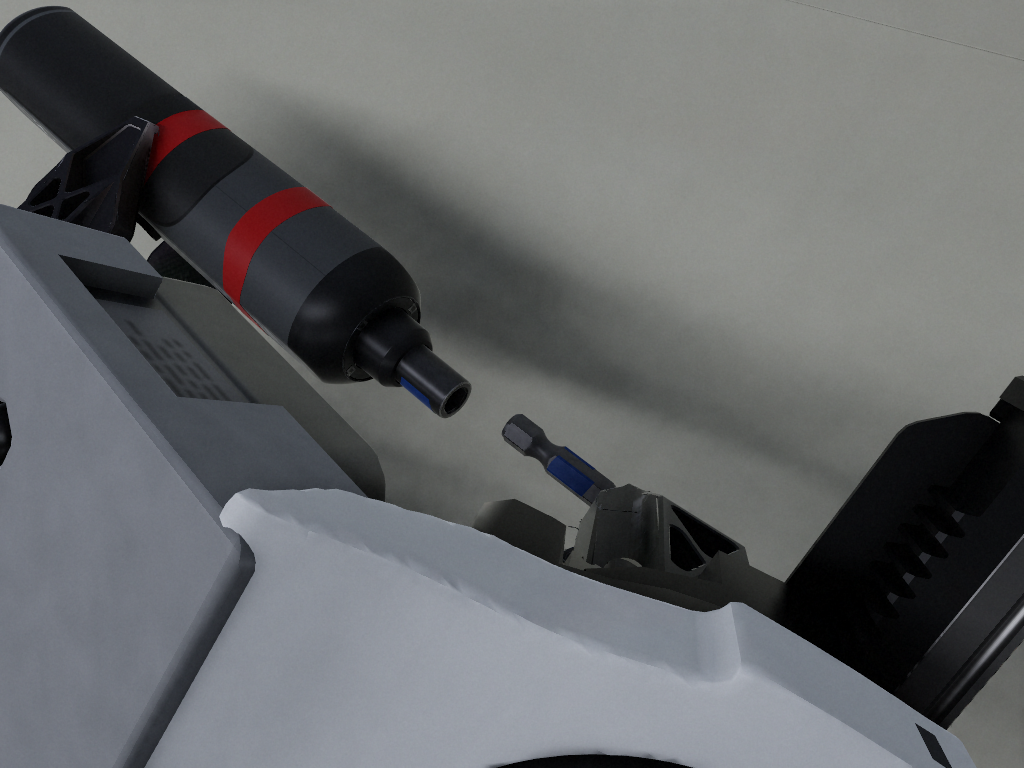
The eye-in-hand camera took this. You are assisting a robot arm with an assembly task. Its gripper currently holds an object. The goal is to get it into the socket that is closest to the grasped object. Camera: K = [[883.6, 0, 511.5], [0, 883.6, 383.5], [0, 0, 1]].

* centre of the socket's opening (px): (456, 400)
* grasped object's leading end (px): (509, 424)
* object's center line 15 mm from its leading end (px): (564, 466)
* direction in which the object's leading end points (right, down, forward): [-0.77, -0.57, 0.28]
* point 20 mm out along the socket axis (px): (521, 454)
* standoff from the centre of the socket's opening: 1.47 cm
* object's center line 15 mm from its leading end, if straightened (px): (561, 466)
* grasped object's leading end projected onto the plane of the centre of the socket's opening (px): (461, 384)
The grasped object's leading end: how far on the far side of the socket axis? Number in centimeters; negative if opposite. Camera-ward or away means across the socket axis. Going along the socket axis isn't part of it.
-0.32
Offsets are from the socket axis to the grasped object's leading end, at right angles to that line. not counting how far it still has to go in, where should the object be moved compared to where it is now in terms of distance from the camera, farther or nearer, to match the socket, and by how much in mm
farther, 3.2 mm
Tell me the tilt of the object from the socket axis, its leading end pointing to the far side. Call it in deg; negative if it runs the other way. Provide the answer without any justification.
-6
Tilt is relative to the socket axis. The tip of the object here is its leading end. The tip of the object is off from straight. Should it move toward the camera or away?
away
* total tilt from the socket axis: 6°
